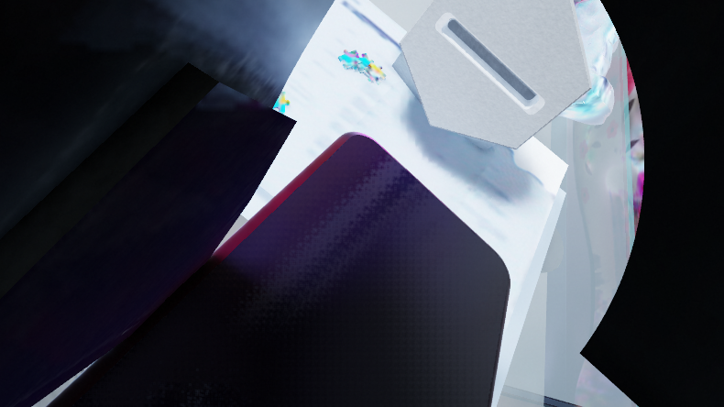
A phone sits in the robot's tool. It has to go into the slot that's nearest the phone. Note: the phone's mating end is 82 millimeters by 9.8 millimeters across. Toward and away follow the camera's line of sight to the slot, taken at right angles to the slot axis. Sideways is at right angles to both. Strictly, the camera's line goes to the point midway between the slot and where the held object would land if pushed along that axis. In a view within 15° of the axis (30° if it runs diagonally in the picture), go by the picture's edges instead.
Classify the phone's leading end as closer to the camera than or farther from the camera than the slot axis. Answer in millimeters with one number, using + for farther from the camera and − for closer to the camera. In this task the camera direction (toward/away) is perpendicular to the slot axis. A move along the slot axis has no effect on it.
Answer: 3.3
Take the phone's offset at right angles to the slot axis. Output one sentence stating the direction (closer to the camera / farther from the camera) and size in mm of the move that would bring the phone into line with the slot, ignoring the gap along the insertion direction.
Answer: Move it 3.3 mm closer to the camera.
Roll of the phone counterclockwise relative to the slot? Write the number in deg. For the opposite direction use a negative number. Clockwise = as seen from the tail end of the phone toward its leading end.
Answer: -1
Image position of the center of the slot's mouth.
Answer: [490, 64]
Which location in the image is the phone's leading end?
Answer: [431, 200]
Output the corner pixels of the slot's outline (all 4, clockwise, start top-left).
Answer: [451, 15], [541, 98], [526, 111], [439, 30]
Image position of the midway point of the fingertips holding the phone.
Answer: [353, 371]
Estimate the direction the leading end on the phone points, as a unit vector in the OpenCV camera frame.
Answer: [0.34, -0.44, 0.83]
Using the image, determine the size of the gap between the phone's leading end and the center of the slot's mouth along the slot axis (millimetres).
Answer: 165.2 mm
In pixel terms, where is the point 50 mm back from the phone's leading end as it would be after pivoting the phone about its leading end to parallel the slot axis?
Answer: [381, 301]
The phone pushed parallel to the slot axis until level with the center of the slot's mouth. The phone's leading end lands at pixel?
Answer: [494, 71]
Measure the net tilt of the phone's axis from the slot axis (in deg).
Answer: 0°
